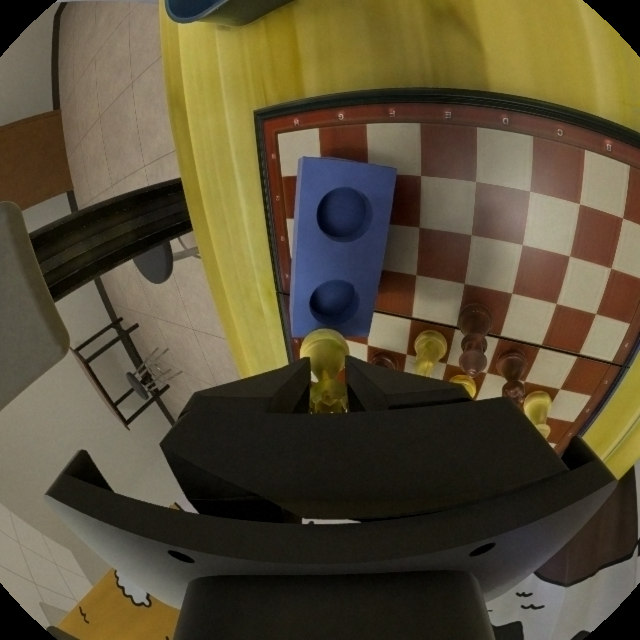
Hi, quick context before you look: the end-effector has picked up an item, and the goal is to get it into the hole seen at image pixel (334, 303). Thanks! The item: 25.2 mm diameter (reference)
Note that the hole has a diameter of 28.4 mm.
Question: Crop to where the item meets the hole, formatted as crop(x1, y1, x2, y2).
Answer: crop(180, 230, 400, 450)
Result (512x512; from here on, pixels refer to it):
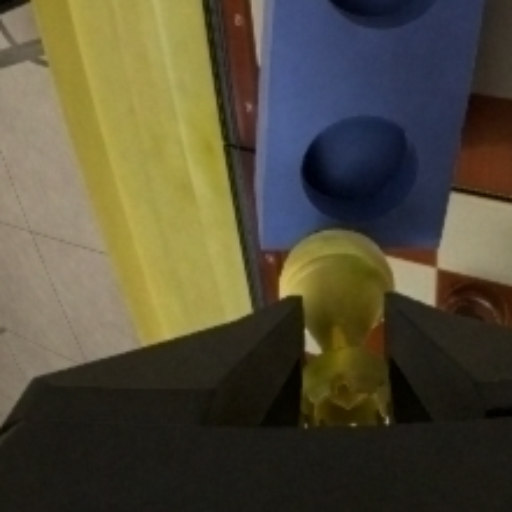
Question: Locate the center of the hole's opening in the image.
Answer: [360, 170]
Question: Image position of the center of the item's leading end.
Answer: [335, 269]
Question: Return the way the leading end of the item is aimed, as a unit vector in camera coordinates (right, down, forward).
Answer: [-0.04, -0.54, 0.84]
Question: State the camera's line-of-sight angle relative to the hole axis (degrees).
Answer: 29
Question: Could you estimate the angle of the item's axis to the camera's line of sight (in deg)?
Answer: 38
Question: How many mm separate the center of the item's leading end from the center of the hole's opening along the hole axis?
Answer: 17 mm
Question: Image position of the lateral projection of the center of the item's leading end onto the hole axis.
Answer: [374, 206]
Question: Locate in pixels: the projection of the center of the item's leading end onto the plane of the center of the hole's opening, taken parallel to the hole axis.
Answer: [324, 230]
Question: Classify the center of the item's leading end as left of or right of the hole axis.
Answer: left
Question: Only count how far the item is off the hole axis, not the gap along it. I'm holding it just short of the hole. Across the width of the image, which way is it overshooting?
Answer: To the left.
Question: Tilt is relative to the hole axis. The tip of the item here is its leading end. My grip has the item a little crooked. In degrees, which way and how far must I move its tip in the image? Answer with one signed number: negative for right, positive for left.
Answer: 6°
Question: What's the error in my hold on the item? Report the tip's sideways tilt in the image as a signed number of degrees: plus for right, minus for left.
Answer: 6°
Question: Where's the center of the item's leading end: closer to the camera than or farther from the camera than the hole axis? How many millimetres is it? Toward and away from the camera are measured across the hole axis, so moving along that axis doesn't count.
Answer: 13 mm farther
